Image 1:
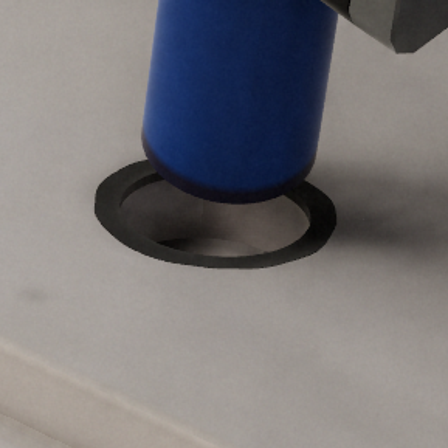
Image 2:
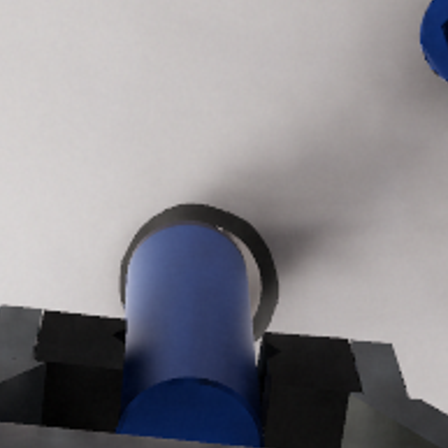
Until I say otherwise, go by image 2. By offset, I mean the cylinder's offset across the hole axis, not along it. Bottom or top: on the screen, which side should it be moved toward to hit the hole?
bottom
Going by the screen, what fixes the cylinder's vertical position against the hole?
Bring it lower
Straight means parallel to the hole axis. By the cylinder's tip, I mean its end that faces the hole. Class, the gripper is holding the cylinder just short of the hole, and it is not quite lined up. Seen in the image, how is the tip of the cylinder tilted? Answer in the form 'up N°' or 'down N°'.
up 14°
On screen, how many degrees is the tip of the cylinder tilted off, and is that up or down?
14°, up
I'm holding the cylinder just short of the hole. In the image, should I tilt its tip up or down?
Down
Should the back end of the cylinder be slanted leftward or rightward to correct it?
It should be slanted leftward.
